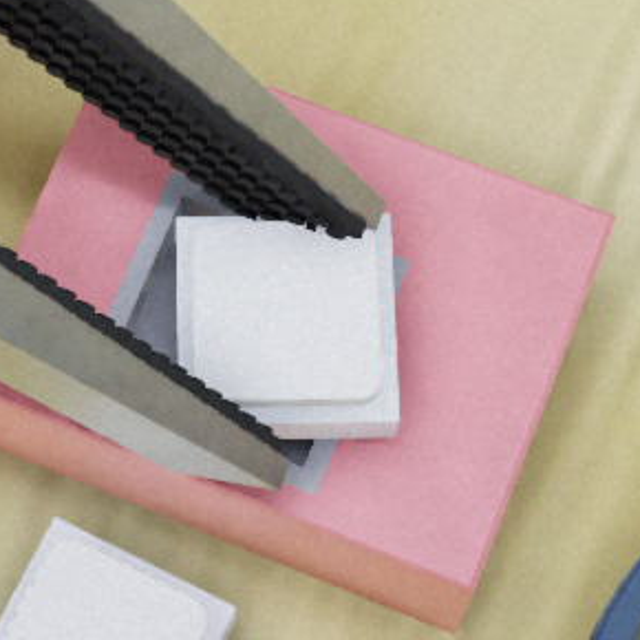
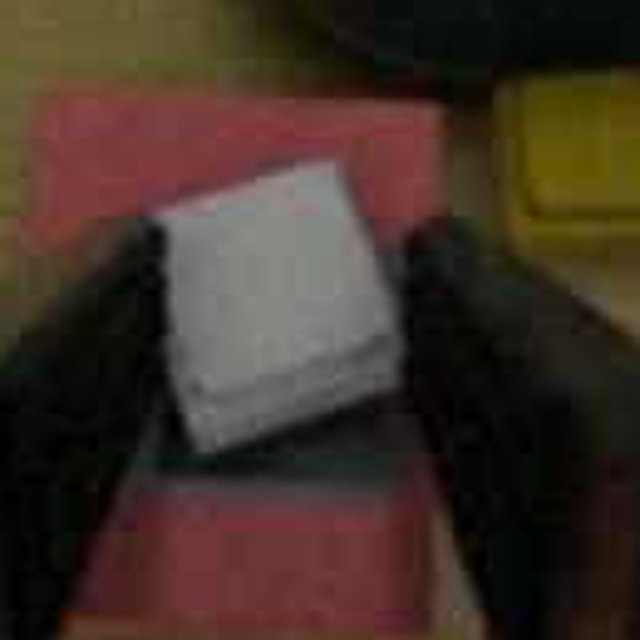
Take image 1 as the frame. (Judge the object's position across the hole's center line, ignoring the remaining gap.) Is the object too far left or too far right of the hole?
right
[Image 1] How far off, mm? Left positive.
-6 mm
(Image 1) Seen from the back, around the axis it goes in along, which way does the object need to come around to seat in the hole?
Clockwise
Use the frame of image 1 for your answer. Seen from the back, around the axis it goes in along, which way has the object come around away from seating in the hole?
Counterclockwise
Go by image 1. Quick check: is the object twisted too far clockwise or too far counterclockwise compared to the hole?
counterclockwise
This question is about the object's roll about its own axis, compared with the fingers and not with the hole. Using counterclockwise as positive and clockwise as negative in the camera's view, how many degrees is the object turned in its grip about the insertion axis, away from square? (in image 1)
+21°
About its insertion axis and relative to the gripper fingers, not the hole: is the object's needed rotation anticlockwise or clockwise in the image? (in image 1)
clockwise
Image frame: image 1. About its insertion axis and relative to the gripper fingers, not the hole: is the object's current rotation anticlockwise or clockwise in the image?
anticlockwise
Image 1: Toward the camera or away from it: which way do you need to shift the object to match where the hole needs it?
Away
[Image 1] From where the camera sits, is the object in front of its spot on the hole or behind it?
in front
